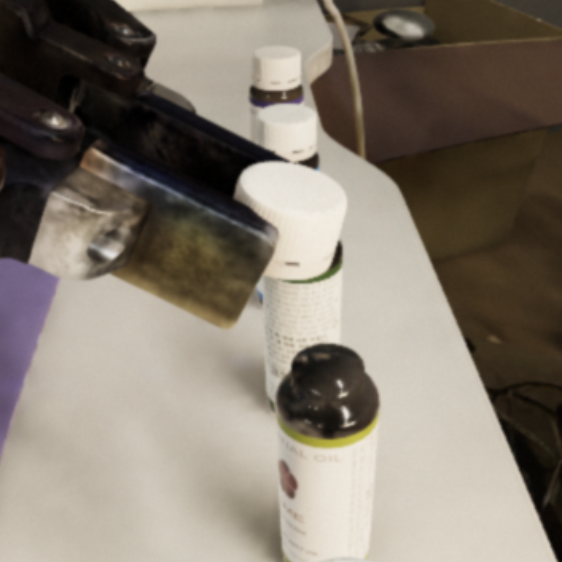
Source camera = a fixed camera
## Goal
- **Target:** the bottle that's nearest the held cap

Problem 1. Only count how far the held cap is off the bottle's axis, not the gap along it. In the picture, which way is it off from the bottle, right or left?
left
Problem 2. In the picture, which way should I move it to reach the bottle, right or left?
right
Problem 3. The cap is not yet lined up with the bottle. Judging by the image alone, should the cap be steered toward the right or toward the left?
Toward the right
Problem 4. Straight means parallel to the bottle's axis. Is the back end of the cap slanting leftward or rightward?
It slants rightward.
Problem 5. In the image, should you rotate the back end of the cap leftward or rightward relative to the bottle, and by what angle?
Leftward, 12°
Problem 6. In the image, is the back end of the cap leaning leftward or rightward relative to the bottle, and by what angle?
Rightward, 12°
